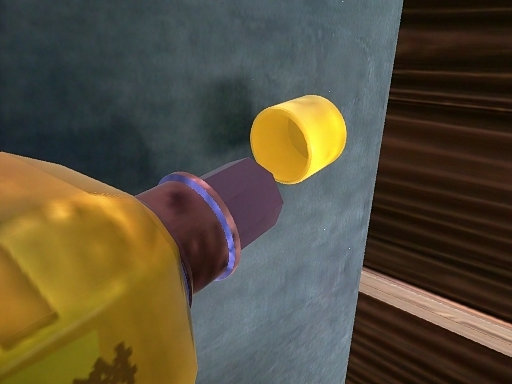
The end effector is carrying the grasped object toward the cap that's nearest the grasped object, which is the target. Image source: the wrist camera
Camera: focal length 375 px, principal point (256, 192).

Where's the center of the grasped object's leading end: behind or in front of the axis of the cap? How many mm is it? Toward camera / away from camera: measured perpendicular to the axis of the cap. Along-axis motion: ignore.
4.3 mm in front
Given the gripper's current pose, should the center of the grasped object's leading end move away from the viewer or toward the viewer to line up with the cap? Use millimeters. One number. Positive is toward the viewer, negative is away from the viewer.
-4.3
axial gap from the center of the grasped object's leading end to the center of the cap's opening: 24.8 mm
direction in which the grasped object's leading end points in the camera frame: [0.64, -0.38, 0.67]
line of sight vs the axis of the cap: 43 degrees
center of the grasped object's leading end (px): (252, 193)
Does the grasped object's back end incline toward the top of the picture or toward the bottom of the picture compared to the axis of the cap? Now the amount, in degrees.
1 degree down
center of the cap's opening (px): (278, 147)
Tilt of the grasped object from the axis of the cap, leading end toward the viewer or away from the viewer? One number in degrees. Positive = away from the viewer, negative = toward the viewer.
+1
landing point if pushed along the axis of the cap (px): (298, 167)
